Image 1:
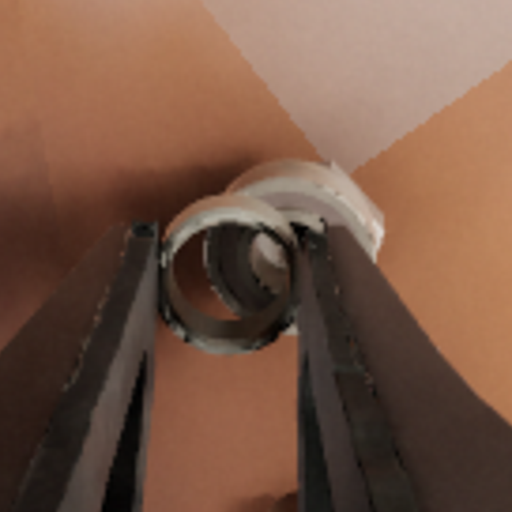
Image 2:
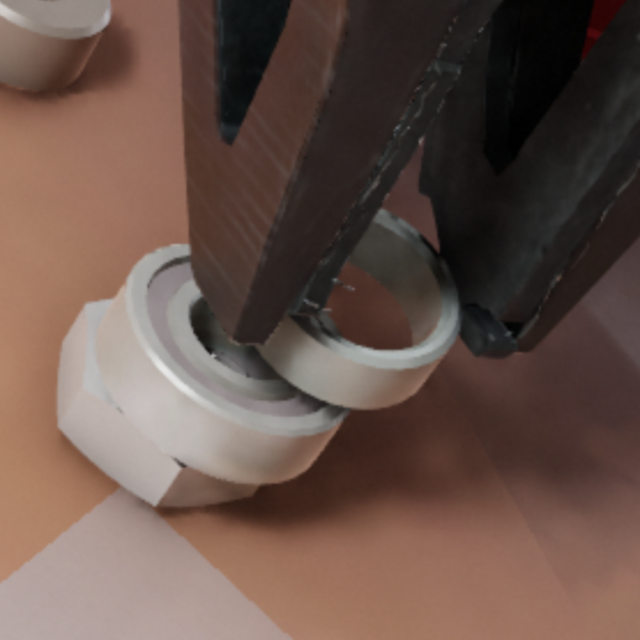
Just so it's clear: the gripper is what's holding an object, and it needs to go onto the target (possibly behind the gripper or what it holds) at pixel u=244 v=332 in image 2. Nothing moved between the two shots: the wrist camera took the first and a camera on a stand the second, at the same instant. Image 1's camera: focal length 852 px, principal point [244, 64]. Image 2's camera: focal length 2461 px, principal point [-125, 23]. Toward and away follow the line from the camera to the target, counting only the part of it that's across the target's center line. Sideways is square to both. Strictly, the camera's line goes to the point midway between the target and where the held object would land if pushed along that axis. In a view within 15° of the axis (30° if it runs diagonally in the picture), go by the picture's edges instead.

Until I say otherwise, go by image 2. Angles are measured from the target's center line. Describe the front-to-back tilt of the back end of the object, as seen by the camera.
Leaning toward the camera

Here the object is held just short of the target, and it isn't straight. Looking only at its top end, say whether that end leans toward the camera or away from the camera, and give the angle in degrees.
Toward the camera, 10°

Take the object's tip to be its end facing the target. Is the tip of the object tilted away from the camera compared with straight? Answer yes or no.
yes

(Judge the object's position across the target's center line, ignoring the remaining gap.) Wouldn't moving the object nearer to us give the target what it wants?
Yes

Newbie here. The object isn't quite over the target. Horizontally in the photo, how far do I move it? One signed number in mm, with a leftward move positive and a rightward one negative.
+5.8 mm

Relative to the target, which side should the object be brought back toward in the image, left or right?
Left

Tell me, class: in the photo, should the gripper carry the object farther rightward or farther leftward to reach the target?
It should carry it farther leftward.
